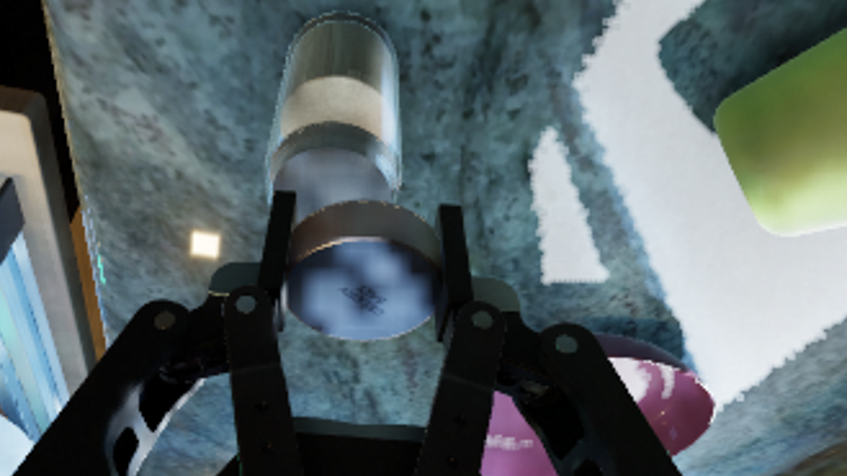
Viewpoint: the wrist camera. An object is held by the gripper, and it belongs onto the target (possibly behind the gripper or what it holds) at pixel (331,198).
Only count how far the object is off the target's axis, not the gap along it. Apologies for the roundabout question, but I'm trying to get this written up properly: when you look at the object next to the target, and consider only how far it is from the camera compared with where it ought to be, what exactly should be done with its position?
Move it closer to the camera

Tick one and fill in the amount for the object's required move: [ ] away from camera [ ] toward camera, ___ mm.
Toward camera, 5.6 mm

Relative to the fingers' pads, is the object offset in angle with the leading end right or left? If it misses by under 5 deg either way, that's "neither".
neither

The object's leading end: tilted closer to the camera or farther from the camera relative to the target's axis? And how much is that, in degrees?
farther, 1 deg
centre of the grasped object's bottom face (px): (362, 256)
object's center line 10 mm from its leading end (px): (362, 282)
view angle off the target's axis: 42 deg
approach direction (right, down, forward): [0.05, -0.73, 0.68]
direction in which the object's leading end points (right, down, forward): [0.04, -0.72, 0.69]
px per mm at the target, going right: 3.2
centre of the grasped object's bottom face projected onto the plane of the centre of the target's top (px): (363, 213)
